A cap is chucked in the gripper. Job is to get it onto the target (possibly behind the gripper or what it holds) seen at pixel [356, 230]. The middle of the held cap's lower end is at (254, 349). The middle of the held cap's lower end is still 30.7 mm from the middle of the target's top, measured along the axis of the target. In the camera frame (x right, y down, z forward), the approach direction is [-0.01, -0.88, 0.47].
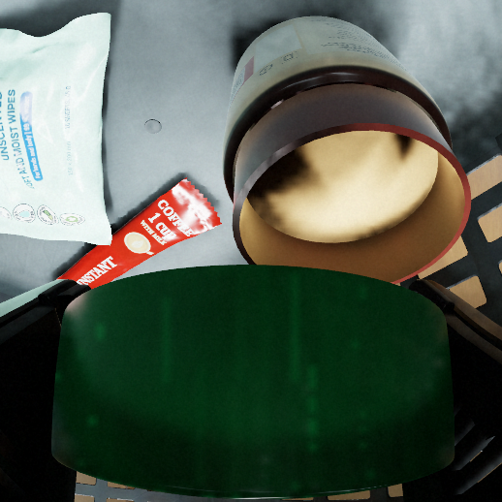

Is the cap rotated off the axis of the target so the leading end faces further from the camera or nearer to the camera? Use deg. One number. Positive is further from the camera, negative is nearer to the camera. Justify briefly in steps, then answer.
If it were straight, the cap would be seen about 67° from end-on
It's seen about 77° from end-on
Its tail end leans 77 - 67 = 10° further from the camera, so its leading end points nearer to the camera
Answer: -10

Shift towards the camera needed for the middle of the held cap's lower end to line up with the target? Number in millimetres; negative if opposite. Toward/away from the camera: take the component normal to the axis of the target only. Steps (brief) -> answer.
Leading end at (254, 349), target at (356, 230)
Gap along the axis ≈ 30.7 mm
Pushed straight on, it lands at (254, 224)
Its miss has a component of 16.9 px nearer to the camera
Scale that way ≈ 2.89 px/mm
Offset = 16.9 / 2.89 = 5.8 mm
Answer: -5.8

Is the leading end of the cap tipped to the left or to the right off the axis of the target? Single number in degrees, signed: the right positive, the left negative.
3
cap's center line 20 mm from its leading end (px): (253, 459)
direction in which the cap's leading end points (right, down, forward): [0.01, -0.95, 0.32]
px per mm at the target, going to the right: 4.1
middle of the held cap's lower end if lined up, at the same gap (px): (380, 349)
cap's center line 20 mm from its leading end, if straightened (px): (254, 460)
